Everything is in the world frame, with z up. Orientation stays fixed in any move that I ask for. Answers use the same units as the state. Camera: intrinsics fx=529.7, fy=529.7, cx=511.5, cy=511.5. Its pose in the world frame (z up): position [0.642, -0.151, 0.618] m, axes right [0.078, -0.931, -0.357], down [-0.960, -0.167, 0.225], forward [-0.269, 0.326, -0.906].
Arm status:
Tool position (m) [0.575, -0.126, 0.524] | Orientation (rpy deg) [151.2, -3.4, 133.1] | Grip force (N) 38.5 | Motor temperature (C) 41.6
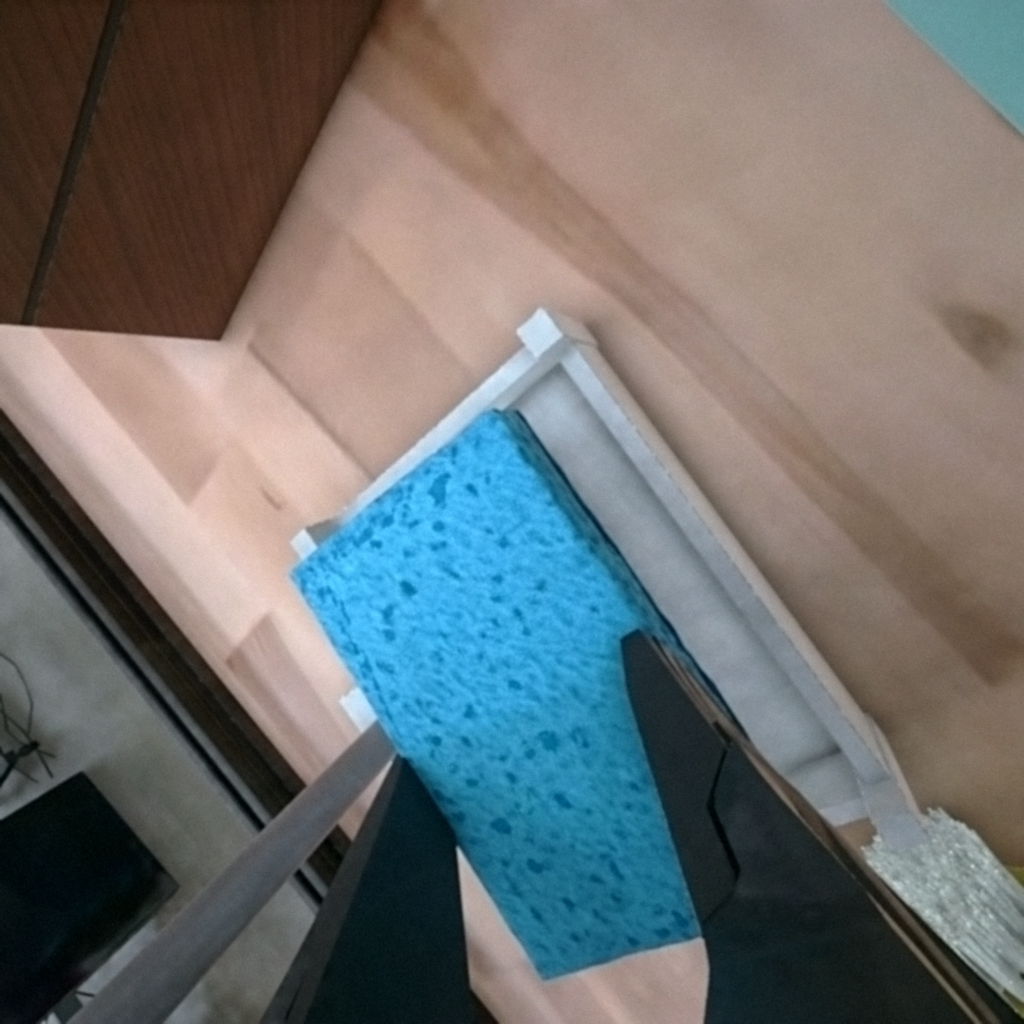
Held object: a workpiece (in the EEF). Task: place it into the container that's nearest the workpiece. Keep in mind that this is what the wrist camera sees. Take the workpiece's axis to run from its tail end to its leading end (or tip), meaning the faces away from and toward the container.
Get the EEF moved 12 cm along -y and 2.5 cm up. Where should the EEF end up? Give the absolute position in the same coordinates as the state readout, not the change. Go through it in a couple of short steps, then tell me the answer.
Now at [0.575, -0.126, 0.524]
Move by [0.000, -0.120, 0.025]
x: 0.575 + 0.000 = 0.575
y: -0.126 - 0.120 = -0.246
z: 0.524 + 0.025 = 0.549
So: [0.575, -0.246, 0.549]
